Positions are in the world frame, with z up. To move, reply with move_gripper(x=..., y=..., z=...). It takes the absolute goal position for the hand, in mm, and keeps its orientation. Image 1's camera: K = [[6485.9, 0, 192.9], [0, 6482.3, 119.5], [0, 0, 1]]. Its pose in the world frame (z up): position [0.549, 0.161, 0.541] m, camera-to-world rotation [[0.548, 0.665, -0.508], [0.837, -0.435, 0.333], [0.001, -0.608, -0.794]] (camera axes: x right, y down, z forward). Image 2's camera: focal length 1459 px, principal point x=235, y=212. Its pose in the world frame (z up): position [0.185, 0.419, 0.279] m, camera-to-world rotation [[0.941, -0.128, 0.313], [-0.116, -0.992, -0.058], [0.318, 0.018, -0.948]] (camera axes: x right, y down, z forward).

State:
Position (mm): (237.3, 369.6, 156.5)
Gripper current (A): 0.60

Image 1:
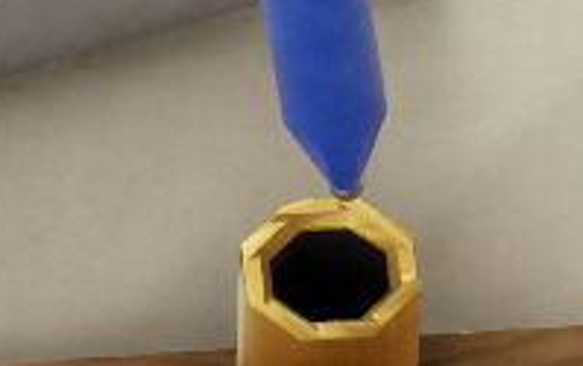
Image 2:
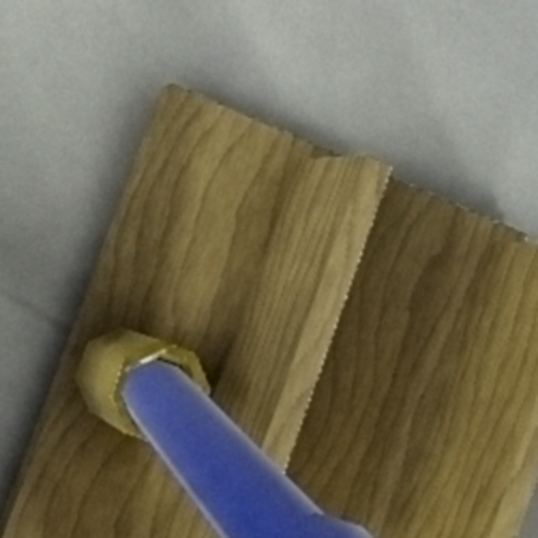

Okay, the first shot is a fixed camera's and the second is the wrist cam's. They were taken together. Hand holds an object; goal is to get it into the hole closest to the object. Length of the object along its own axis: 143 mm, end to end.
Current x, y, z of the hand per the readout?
(237.3, 369.6, 156.5)
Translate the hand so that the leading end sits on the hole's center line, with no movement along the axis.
move_gripper(x=241.8, y=364.5, z=156.5)
